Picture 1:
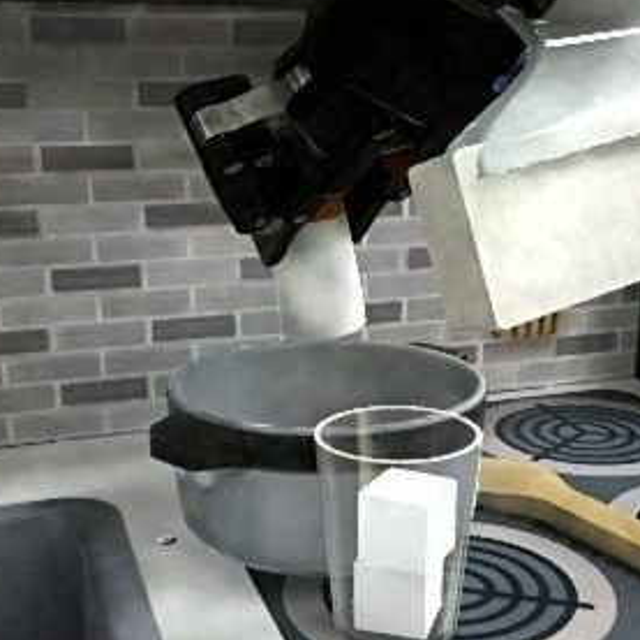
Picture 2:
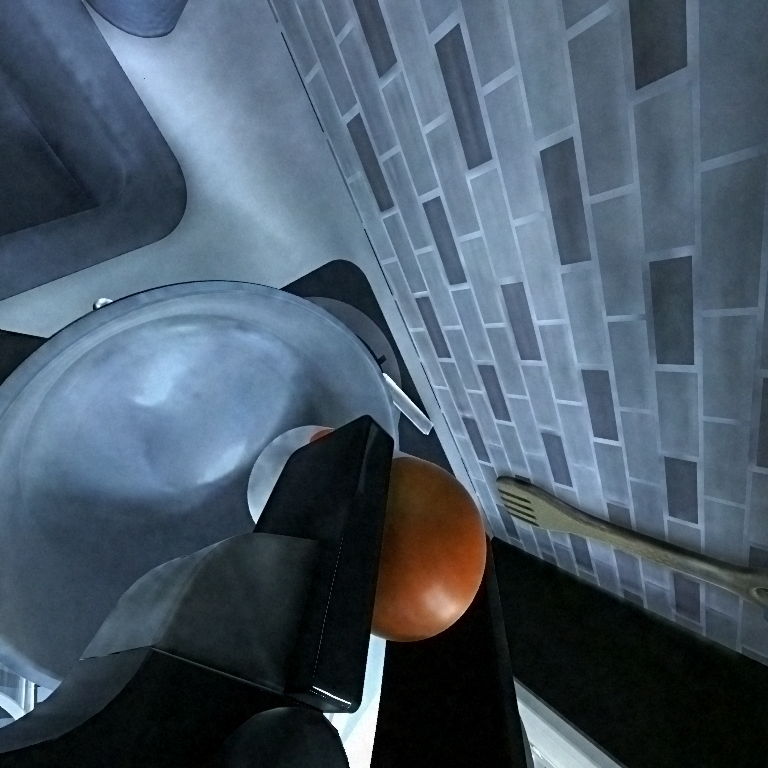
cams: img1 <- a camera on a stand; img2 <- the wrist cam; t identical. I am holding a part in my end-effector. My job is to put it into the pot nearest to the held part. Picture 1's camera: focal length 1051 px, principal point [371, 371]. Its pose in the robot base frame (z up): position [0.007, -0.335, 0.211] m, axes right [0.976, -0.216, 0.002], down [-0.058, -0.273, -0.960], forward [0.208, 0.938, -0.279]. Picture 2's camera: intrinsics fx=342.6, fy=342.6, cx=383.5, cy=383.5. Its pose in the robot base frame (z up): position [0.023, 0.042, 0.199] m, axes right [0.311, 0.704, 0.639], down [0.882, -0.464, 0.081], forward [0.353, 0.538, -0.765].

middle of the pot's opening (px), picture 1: [327, 377]
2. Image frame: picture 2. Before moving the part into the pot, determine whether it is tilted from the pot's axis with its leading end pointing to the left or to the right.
right
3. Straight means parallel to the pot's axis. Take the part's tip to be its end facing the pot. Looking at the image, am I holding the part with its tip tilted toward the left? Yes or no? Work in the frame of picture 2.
No
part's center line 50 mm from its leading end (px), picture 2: [415, 547]
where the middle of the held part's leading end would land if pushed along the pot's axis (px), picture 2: [282, 467]
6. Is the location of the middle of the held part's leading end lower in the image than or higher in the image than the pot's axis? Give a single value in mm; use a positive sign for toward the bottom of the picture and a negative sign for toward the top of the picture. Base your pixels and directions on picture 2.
-3.5
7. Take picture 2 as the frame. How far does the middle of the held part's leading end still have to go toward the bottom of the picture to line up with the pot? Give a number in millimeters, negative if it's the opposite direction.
3.5
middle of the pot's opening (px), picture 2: [254, 484]
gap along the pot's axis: 17.7 mm
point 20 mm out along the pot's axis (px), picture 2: [280, 507]
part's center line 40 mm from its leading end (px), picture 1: [309, 229]
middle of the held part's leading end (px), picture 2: [307, 483]
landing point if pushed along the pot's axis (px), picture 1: [324, 370]
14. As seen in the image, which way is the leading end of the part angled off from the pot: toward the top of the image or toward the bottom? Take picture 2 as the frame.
bottom
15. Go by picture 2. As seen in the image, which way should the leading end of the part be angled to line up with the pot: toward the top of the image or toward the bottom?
top
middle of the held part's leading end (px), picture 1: [323, 328]
